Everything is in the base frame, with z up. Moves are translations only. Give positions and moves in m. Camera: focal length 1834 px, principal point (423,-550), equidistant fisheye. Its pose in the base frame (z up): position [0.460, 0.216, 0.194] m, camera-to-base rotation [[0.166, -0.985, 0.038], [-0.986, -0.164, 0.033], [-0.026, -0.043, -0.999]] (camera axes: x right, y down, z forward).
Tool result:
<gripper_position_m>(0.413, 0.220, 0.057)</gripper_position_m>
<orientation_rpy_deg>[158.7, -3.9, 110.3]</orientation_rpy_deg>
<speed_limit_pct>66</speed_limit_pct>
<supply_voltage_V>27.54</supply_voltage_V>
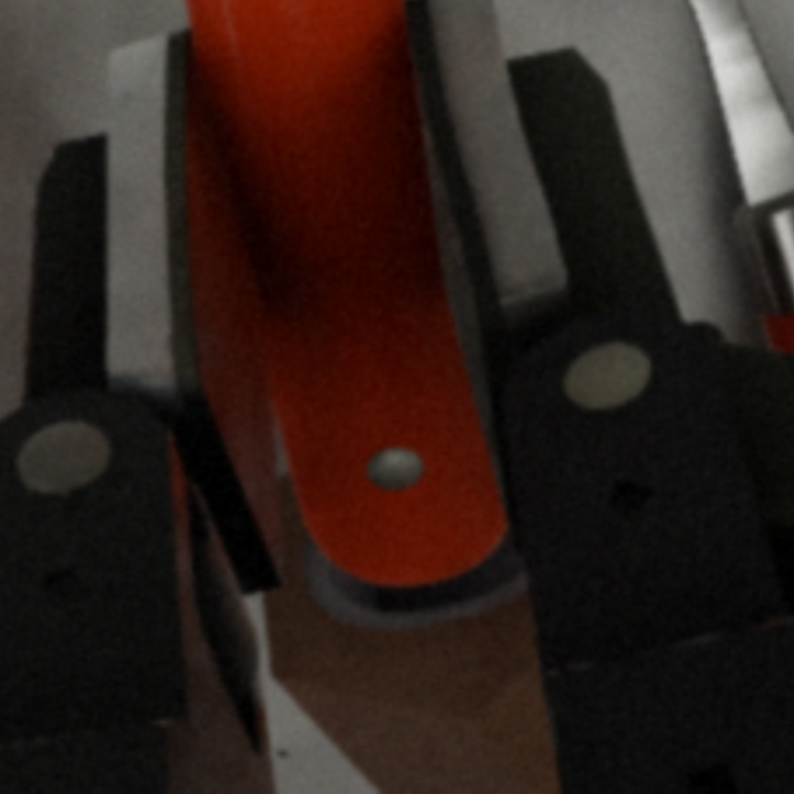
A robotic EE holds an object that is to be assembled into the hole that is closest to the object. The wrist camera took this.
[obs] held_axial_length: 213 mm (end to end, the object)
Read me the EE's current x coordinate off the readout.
0.413
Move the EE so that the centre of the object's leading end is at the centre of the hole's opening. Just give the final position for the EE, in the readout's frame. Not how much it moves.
(0.408, 0.218, 0.042)
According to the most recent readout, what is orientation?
[158.7, -3.9, 110.3]
